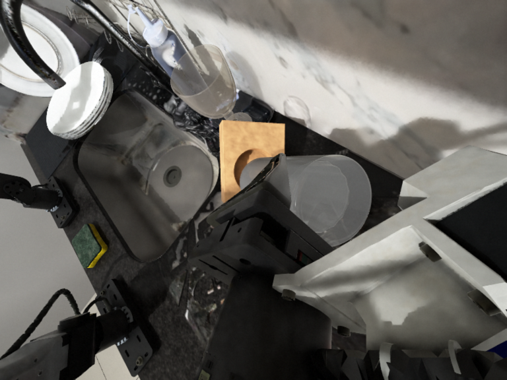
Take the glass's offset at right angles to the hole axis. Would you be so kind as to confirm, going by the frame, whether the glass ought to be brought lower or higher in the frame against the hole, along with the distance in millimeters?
Higher, 13.3 mm
